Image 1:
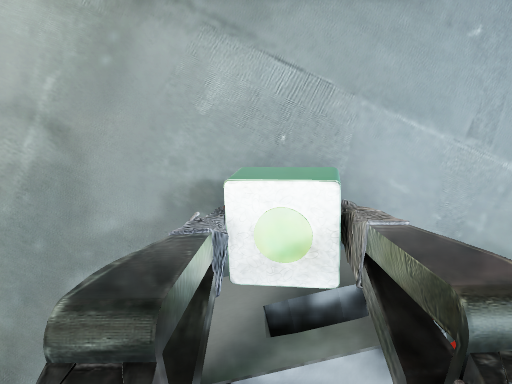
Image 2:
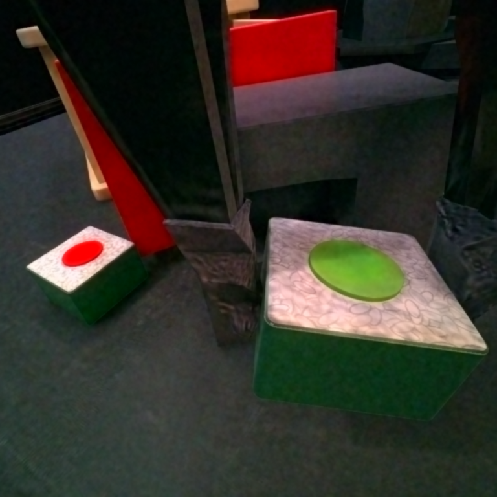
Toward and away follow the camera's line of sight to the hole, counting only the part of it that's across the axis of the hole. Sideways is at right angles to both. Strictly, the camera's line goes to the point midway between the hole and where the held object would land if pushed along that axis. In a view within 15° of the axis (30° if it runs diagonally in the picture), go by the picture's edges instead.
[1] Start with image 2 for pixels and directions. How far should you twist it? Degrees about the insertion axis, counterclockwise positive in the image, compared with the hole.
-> +13
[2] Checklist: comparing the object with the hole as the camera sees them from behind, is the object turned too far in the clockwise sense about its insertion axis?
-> Yes
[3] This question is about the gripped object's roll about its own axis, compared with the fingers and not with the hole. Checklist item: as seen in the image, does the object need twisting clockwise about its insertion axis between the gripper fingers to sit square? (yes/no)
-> No
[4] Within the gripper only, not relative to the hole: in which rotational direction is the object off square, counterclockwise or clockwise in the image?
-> Clockwise
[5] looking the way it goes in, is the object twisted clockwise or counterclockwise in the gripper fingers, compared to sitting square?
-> clockwise
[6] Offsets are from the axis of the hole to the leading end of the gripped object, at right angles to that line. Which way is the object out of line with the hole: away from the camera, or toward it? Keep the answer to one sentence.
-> It is out of line away from the camera.
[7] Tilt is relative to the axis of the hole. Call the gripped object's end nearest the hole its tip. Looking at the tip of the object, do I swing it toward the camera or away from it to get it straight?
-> Toward
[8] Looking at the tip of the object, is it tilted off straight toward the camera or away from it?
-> Away
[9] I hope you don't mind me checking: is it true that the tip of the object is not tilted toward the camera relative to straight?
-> Yes
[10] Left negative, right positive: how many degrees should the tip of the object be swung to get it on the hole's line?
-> -8°
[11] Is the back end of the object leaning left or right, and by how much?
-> Left, 8°
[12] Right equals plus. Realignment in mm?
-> -6.9 mm
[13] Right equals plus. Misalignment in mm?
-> 6.9 mm
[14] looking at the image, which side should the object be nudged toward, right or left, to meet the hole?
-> left
